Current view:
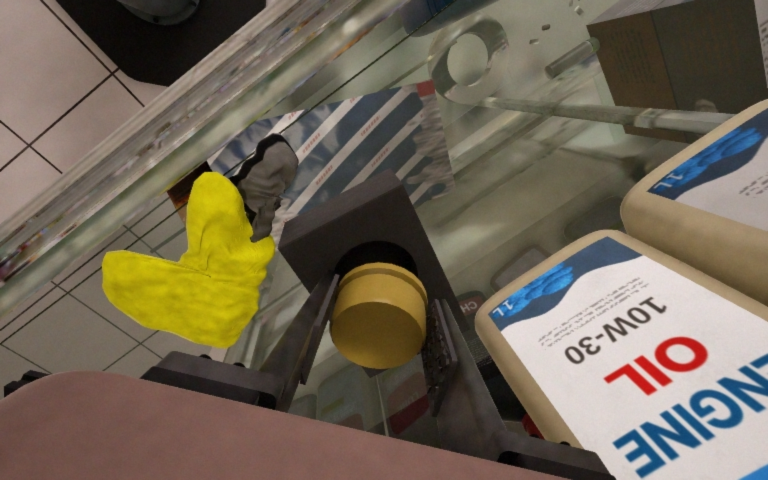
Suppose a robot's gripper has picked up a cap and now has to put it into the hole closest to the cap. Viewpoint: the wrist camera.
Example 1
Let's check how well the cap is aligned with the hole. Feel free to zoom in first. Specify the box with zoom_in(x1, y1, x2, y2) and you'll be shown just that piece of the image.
zoom_in(270, 220, 440, 390)
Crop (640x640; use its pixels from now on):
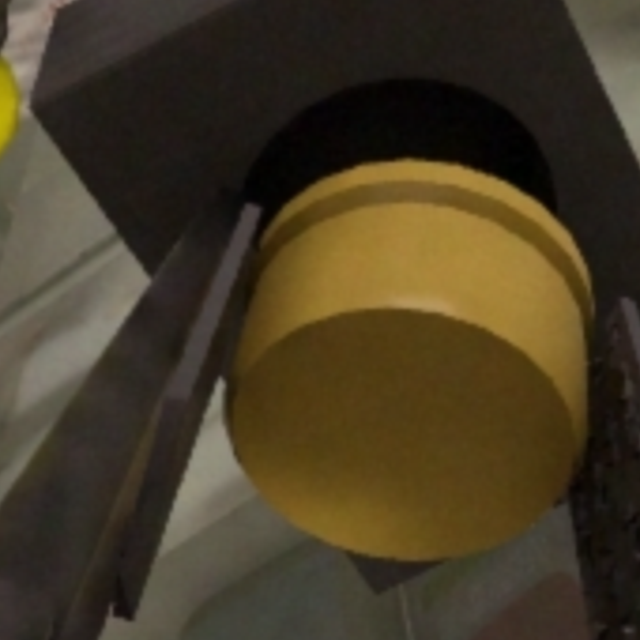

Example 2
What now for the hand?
Swing the cap's tail end 14° right and 3° closer to the camera, pivoting on its leading end. Then slide it straight in.

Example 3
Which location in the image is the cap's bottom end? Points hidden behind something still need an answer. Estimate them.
(419, 304)

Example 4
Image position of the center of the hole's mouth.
(398, 225)

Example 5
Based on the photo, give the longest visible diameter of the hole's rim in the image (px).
326

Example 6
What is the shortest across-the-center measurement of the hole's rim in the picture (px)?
279

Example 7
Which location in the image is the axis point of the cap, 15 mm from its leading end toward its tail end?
(409, 383)

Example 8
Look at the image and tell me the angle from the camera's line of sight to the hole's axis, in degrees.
31

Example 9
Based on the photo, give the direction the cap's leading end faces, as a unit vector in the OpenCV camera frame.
[0.08, -0.49, 0.87]

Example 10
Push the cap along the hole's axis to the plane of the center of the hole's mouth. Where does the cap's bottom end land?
(399, 228)
